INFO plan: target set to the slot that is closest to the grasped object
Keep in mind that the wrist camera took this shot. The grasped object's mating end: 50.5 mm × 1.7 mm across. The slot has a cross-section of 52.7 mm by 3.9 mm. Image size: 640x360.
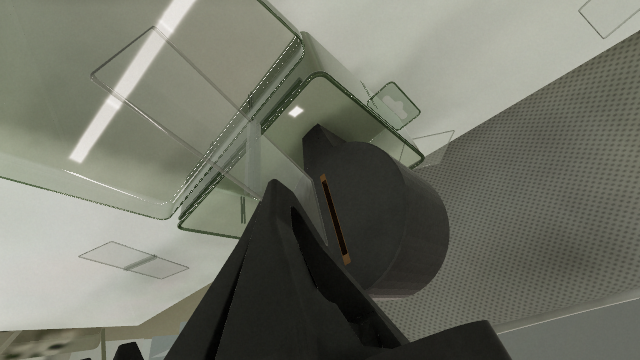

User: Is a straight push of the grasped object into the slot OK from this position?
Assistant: Not yet. Swing the grasped object's tail end 16.1° toward the bottom of the picture and 4.5° further from the camera, pivoting on its leading end. Turn it 4.2° clockwise, as seen from its tail end. Then push it straight in.
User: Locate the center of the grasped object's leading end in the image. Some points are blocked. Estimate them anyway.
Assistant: (318, 209)
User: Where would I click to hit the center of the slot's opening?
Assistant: (333, 213)
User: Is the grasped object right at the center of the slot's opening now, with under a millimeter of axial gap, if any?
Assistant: No
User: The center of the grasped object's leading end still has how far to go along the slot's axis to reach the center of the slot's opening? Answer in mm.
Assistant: 12.5 mm
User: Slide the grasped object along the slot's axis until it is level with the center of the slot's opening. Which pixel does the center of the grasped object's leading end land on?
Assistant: (333, 214)
